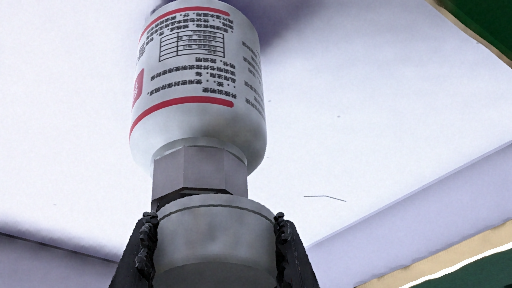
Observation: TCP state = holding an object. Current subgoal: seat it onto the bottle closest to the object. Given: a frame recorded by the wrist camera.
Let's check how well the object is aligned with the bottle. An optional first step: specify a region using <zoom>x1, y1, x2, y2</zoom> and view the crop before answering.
<zoom>110, 58, 340, 288</zoom>
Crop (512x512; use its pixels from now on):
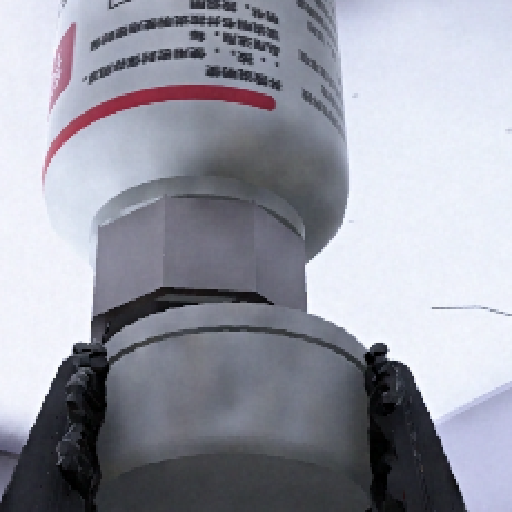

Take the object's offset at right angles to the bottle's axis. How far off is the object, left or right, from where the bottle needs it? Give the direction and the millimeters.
4.1 mm right

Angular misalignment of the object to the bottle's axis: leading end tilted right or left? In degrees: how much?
2 degrees right

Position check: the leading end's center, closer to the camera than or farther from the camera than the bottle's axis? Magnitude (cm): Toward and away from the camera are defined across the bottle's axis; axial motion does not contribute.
0.02 cm farther

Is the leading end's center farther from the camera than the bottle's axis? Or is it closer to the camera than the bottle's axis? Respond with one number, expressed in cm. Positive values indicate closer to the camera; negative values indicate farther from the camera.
-0.02

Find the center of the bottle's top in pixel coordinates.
x=197, y=343

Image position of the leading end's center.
x=235, y=372

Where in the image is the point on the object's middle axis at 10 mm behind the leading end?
x=233, y=460

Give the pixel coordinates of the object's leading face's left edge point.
x=94, y=371

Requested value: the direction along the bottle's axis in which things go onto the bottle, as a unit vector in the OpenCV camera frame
[-0.06, -0.81, 0.58]

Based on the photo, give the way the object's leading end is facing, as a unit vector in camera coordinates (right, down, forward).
[-0.02, -0.81, 0.59]

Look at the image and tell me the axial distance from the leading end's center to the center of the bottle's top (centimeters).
0.35

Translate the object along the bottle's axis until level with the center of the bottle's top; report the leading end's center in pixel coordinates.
x=235, y=343

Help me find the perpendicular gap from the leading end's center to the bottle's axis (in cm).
0.41
